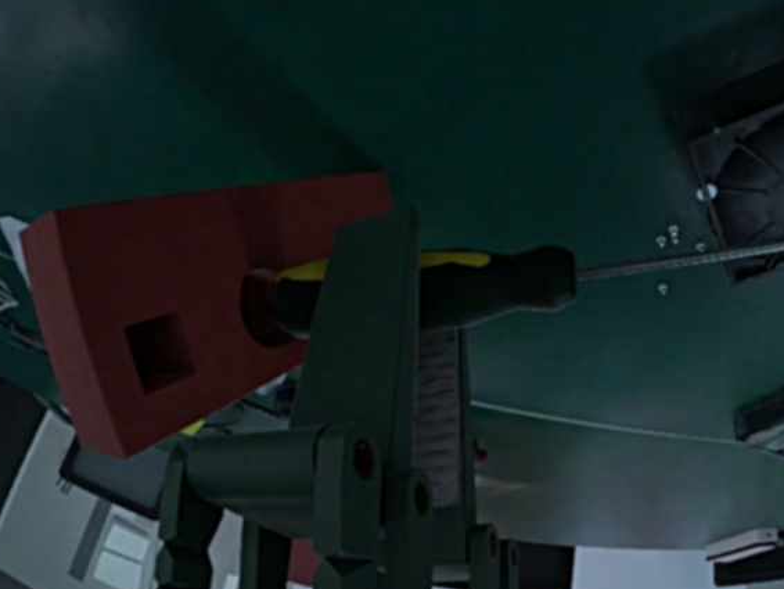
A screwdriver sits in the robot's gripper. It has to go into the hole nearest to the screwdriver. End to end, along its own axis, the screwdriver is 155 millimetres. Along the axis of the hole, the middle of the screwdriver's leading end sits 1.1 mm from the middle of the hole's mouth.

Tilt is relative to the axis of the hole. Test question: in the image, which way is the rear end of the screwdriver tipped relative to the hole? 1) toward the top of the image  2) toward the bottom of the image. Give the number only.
2
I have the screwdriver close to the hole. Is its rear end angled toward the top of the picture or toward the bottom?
Bottom
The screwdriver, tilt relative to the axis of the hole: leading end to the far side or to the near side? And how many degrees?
Near side, 4°
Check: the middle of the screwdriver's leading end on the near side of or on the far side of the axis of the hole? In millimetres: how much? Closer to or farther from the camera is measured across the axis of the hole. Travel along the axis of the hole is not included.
Far side, 2.4 mm
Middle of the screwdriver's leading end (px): [276, 302]
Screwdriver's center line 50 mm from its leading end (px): [419, 291]
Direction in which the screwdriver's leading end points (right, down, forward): [-0.90, 0.14, 0.42]
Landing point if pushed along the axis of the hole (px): [273, 302]
